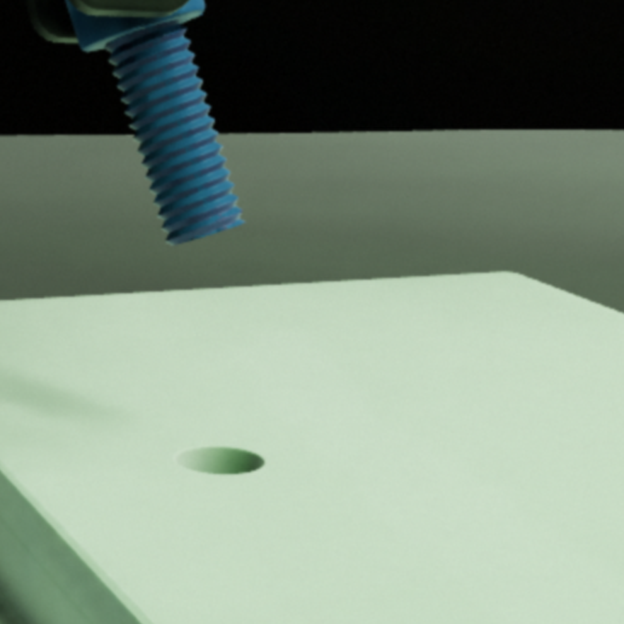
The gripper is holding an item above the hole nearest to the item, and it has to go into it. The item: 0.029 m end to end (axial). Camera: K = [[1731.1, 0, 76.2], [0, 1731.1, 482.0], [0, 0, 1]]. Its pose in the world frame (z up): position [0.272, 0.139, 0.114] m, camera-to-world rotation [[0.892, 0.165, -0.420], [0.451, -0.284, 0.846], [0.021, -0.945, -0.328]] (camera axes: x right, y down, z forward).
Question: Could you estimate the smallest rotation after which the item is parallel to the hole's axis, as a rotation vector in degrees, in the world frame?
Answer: [0, 21, 0]

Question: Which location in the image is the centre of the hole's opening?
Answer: [219, 459]

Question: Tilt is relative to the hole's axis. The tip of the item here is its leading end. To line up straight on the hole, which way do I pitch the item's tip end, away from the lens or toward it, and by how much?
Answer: Away from the lens, 8°

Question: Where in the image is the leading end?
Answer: [206, 234]

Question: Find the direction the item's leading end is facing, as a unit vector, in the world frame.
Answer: [0.36, 0.00, -0.93]

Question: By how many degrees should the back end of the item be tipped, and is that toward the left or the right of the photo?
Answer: 19°, toward the right.

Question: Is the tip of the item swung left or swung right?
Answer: It's swung right.

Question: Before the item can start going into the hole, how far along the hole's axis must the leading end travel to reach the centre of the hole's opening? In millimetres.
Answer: 23.6 mm

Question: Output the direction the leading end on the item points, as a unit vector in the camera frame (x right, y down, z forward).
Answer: [0.30, 0.94, 0.15]

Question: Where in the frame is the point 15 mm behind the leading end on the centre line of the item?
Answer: [161, 86]

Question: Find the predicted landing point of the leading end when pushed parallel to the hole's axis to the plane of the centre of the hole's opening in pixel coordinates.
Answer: [196, 462]

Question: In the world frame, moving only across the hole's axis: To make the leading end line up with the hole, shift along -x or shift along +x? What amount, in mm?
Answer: 1.7 mm +x
